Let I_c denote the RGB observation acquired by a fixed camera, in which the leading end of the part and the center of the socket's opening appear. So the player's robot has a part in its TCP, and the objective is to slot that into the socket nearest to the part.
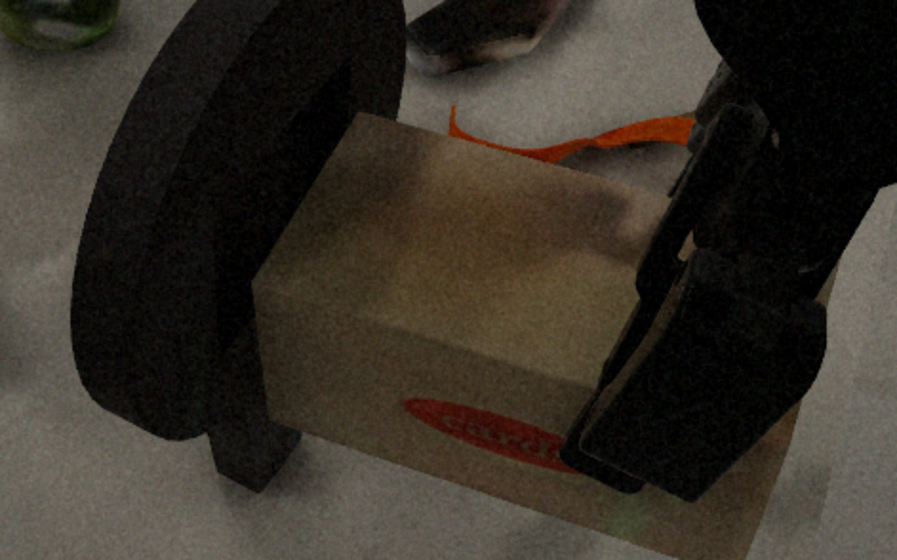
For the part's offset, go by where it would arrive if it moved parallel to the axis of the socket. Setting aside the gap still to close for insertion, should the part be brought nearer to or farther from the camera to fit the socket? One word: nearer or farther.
nearer

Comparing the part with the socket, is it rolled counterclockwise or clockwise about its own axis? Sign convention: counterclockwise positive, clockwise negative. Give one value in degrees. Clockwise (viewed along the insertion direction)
2

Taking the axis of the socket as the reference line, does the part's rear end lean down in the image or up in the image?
Up

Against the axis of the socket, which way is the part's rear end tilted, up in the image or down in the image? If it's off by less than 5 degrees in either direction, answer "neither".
Up

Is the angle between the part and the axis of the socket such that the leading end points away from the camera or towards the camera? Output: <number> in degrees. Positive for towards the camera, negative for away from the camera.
1
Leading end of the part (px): (312, 266)
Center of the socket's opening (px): (284, 208)
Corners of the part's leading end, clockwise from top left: (357, 109), (362, 254), (267, 421), (249, 282)
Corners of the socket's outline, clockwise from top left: (351, 54), (343, 208), (218, 359), (211, 207)
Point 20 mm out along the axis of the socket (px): (347, 236)
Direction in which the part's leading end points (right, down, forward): [-0.93, -0.29, 0.22]
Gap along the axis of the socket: 12.1 mm
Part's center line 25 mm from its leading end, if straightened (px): (390, 303)
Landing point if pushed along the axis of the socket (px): (274, 249)
